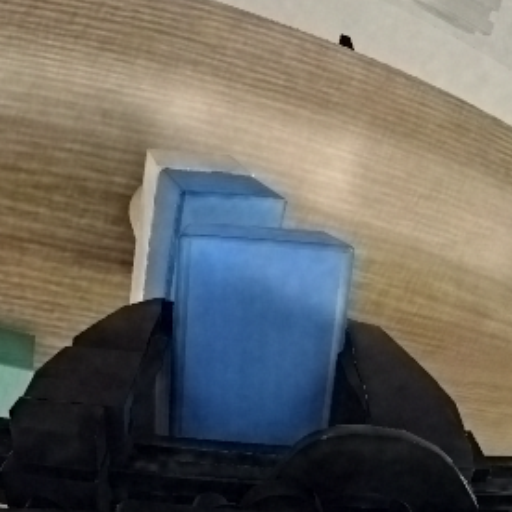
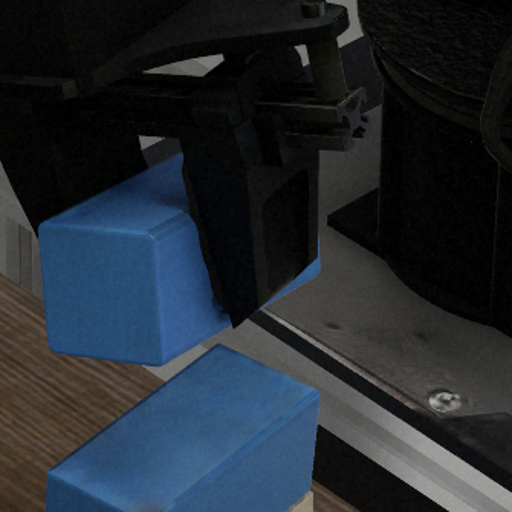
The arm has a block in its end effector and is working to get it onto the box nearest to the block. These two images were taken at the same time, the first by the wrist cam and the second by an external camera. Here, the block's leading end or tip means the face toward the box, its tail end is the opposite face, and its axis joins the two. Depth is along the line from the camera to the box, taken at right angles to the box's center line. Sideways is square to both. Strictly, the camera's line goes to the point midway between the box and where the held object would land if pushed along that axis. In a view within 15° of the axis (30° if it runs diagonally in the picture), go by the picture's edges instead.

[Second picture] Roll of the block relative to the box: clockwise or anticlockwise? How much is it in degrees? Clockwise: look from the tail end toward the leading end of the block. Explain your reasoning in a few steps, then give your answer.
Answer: Across its leading end, its midline runs from (131, 307) to (245, 322)
Matched to the box, that would run from (135, 306) to (241, 324)
So it's rolled about 5° anticlockwise
Answer: 5 deg anticlockwise
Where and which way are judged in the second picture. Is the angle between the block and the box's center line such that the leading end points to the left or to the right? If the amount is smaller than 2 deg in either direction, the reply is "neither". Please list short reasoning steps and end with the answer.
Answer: Leading end at (187, 315)
20 mm back along its center line: (177, 225)
If it were straight, that would be at (189, 238)
The difference has a component of 12.4 px to the left
At about 4.78 px/mm, that's 12.4 / 4.78 = 2.6 mm
Its tail end leans asin(2.6 / 20) = 7° that way, so its leading end points to the right
Answer: Right
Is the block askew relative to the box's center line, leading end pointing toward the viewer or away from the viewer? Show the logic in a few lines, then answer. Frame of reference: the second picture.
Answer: If it were straight, the block would be seen about 53° from end-on
It's seen about 71° from end-on
Its tail end leans 71 - 53 = 18° away from the viewer, so its leading end points toward the viewer
Answer: Toward
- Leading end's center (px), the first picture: (247, 360)
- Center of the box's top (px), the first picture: (216, 301)
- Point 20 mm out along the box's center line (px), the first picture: (235, 335)
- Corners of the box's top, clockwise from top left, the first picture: (179, 186), (290, 199), (247, 396), (150, 394)
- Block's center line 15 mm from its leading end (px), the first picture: (247, 383)
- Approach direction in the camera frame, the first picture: [-0.23, -0.47, 0.85]
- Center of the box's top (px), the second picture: (186, 428)
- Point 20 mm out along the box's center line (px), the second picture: (187, 356)
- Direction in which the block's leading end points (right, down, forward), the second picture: [0.11, 0.95, 0.29]
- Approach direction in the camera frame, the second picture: [-0.02, 0.81, 0.58]
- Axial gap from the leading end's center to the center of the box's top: 31.2 mm
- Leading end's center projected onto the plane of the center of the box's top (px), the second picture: (184, 429)
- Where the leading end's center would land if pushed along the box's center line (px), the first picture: (216, 302)
